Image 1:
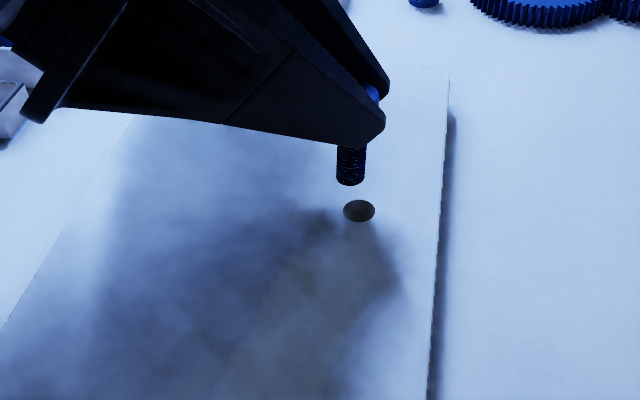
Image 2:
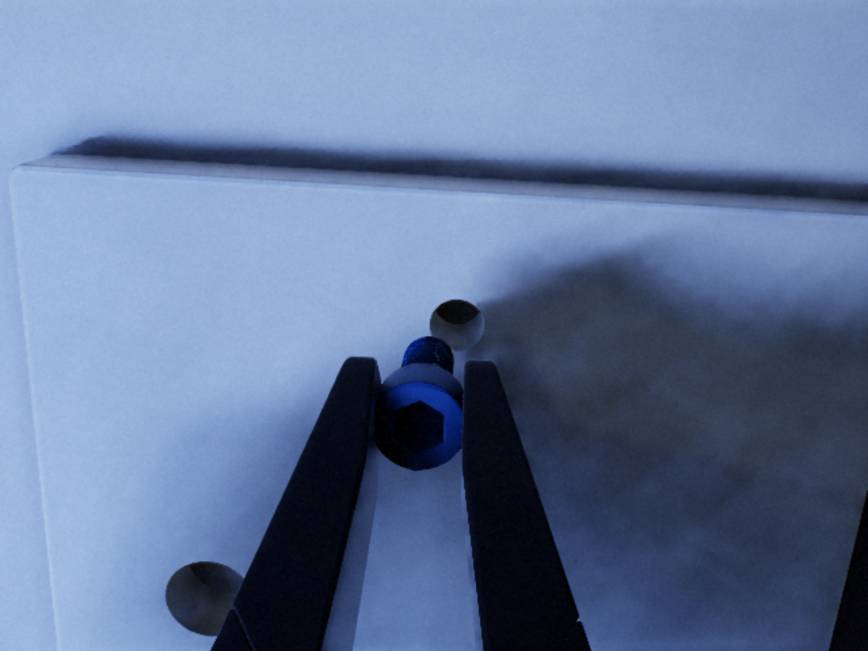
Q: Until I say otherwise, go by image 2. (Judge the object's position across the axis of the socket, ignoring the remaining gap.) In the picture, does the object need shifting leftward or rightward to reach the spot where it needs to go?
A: It needs shifting rightward.
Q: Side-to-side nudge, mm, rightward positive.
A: 4.2 mm
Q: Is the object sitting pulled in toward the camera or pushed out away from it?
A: Pushed out away from the camera, 3.1 mm.
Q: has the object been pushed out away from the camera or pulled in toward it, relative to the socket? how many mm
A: pushed out away from the camera, 3.1 mm
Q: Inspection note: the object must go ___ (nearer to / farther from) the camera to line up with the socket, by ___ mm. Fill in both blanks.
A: Nearer to, 3.1 mm
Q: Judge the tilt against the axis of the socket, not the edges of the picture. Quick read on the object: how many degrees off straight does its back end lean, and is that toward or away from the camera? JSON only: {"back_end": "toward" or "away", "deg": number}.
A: {"back_end": "toward", "deg": 3}
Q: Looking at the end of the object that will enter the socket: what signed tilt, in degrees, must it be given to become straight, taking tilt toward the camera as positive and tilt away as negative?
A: 3°
